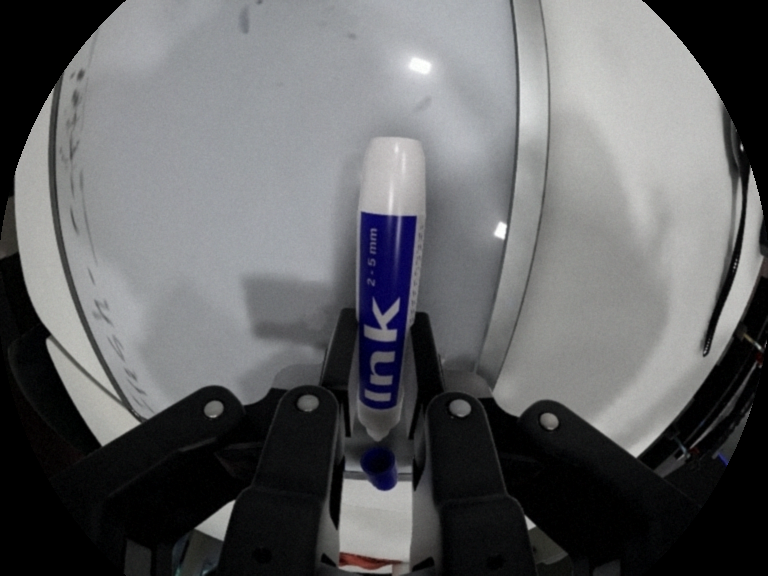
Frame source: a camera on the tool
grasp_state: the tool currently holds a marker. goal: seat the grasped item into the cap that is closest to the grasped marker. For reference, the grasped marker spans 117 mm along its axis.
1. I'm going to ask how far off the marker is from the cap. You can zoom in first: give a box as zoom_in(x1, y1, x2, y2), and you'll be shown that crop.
zoom_in(320, 390, 430, 500)
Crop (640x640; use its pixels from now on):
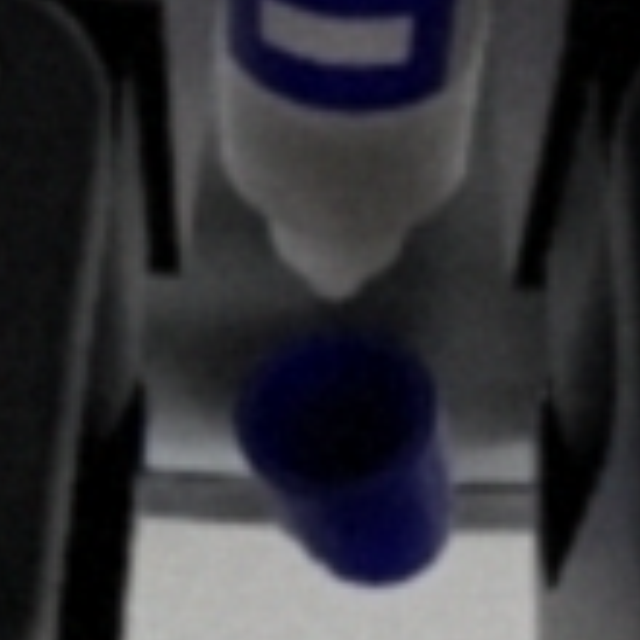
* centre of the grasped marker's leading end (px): (334, 279)
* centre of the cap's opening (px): (335, 411)
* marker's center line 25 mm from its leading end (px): (348, 85)
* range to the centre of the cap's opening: 14.7 cm
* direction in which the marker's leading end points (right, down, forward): [-0.05, 0.91, 0.42]
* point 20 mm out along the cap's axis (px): (293, 296)
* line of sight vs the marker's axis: 33°
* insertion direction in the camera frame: [0.15, 0.91, 0.40]
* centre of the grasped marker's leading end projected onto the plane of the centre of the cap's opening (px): (375, 404)
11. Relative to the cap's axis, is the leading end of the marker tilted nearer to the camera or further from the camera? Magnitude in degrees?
further, 4°
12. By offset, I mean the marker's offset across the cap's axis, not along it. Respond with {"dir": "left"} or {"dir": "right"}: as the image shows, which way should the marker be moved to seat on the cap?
{"dir": "left"}
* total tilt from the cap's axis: 12°
